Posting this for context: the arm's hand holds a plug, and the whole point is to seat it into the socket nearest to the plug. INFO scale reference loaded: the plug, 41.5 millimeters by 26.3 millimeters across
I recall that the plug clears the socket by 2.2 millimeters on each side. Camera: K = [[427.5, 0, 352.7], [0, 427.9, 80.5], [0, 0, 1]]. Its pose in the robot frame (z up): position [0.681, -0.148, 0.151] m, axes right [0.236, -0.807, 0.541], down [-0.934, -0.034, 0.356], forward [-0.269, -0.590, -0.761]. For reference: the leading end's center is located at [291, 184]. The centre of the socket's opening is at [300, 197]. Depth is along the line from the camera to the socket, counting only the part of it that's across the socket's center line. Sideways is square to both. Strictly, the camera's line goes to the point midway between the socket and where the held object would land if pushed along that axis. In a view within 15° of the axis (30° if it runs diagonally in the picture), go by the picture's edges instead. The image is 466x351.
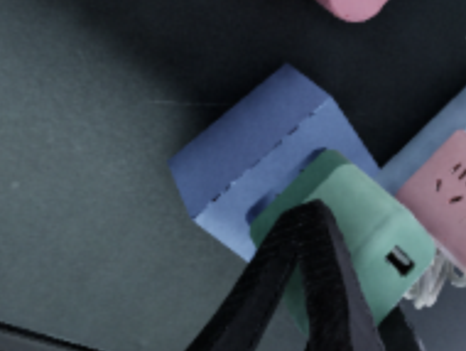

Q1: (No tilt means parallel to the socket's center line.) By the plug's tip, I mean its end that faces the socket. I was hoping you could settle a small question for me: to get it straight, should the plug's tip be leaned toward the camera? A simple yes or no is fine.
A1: Yes
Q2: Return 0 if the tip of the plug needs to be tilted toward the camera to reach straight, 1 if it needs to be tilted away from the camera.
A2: 0
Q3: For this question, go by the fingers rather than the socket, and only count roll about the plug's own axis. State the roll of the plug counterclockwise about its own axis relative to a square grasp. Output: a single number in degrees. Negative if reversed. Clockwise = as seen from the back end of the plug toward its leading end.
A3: 1
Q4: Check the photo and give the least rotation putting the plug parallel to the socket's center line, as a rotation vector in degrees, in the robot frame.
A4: [4, -5, 0]
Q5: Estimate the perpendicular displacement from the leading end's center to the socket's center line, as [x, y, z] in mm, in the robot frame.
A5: [-17.2, -15.0, 0.0]
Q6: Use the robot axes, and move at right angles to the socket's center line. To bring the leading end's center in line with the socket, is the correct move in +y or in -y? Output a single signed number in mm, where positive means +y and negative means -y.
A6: -15.0
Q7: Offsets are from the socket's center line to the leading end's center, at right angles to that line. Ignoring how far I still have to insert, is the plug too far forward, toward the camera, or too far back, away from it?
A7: It's too far forward.
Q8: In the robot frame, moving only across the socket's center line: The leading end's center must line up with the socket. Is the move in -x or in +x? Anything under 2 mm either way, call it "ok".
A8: -x
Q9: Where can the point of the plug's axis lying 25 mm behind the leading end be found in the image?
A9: [319, 218]
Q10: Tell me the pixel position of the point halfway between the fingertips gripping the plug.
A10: [333, 238]
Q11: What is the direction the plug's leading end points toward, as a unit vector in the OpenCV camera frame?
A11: [-0.50, -0.26, 0.83]
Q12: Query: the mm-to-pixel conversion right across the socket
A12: 2.3
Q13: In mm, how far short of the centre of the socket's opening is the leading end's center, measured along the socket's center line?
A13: 14.3 mm
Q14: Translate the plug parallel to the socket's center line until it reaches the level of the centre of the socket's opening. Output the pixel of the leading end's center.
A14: [276, 165]
